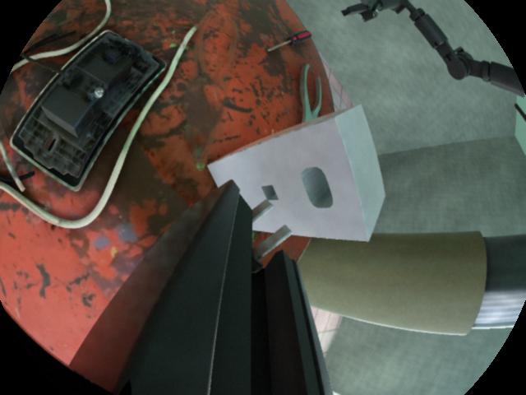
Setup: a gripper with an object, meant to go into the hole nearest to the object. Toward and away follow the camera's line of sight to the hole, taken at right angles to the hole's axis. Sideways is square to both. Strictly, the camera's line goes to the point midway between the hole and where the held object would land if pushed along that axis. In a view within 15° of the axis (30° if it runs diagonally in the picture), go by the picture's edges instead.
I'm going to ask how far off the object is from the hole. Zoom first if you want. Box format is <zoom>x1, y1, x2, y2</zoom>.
<zoom>240, 100, 390, 250</zoom>
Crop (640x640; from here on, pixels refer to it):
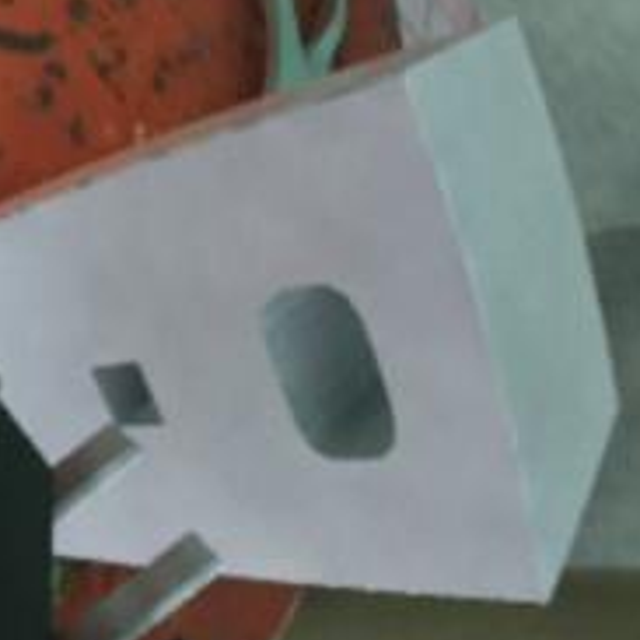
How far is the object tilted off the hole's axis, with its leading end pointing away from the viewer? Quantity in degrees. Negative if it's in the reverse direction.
-32
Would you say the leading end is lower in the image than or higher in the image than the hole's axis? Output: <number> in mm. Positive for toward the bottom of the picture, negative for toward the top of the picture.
-3.0
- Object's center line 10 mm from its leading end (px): [76, 568]
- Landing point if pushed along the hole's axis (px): [341, 324]
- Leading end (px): [170, 494]
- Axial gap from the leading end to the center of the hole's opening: 32.9 mm
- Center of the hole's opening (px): [327, 377]
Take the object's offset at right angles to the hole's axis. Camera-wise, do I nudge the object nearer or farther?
farther
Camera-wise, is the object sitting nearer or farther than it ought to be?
nearer
